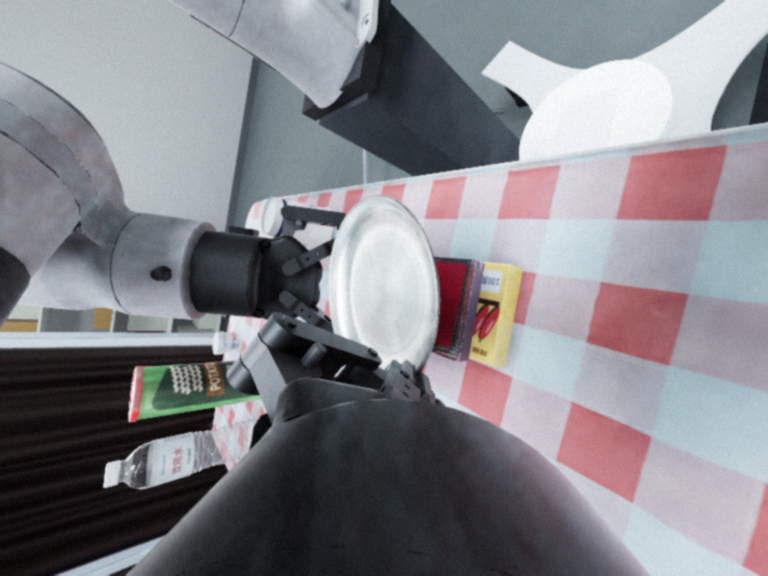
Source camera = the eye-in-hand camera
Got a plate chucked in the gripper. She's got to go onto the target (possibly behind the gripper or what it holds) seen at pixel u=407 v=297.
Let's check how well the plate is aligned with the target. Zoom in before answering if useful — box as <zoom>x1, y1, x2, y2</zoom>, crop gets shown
<zoom>310, 150, 650, 490</zoom>
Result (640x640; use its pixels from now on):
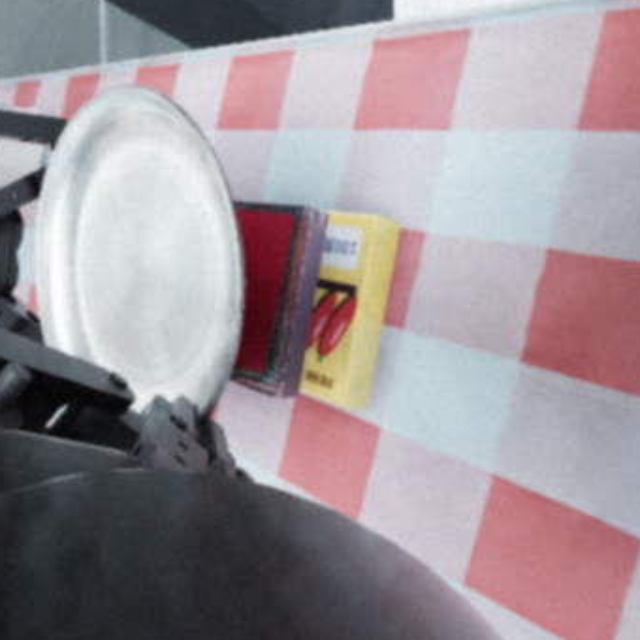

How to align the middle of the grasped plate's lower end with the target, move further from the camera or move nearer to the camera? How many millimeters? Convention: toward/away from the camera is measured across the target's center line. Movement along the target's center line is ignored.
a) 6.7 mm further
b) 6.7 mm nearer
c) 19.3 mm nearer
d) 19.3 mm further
d

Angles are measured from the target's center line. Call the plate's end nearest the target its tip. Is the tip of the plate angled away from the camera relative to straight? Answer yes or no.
no

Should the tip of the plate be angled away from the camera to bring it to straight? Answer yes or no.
yes

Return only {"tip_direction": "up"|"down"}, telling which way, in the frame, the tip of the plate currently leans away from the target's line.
{"tip_direction": "up"}

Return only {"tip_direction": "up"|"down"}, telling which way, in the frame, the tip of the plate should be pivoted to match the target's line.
{"tip_direction": "down"}
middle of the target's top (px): (184, 277)
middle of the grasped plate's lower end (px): (141, 271)
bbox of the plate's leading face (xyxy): [78, 138, 234, 400]
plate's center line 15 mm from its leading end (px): (109, 272)
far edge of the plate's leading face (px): (78, 261)
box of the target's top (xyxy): [92, 190, 316, 401]
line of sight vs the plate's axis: 54.9°
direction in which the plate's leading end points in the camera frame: [0.82, -0.03, 0.57]
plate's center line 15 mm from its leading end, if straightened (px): (112, 267)
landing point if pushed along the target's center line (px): (215, 280)
